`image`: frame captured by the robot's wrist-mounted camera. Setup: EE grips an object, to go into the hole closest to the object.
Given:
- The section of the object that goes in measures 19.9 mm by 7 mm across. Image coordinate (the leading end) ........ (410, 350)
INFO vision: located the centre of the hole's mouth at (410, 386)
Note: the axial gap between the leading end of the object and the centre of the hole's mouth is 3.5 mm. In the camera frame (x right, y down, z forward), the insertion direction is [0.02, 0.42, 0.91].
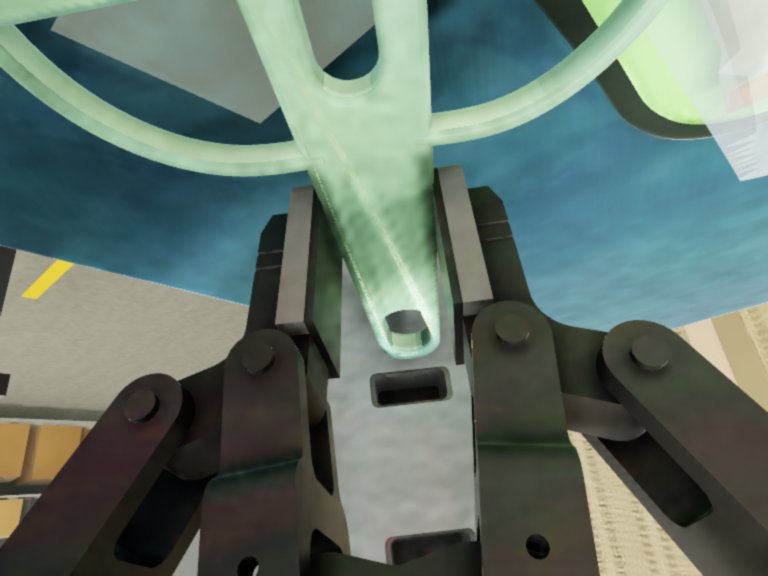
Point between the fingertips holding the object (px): (383, 227)
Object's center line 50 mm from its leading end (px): (393, 244)
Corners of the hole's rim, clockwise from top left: (374, 375), (443, 368), (448, 397), (377, 405)
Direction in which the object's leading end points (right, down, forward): [0.13, 0.60, 0.79]
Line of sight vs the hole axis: 13 degrees
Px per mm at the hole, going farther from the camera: 3.1
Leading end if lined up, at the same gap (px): (411, 384)
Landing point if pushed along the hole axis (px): (410, 353)

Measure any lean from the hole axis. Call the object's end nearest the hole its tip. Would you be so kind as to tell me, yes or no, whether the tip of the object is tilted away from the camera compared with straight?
No

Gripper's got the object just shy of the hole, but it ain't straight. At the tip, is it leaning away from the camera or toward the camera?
Toward

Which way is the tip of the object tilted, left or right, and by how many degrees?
Right, 7 degrees

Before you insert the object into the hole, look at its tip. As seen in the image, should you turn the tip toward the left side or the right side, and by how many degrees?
The left side, 7 degrees

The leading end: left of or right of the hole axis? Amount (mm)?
Left, 1.1 mm

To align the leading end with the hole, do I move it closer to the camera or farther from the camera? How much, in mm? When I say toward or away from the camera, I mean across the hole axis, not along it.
Closer, 10.8 mm

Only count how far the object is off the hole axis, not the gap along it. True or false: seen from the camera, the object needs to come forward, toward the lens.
True

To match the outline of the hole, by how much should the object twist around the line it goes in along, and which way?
Anticlockwise, 2°.

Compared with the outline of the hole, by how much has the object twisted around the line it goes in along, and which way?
Clockwise, 2°.

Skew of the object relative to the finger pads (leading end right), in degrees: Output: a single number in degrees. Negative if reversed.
-1
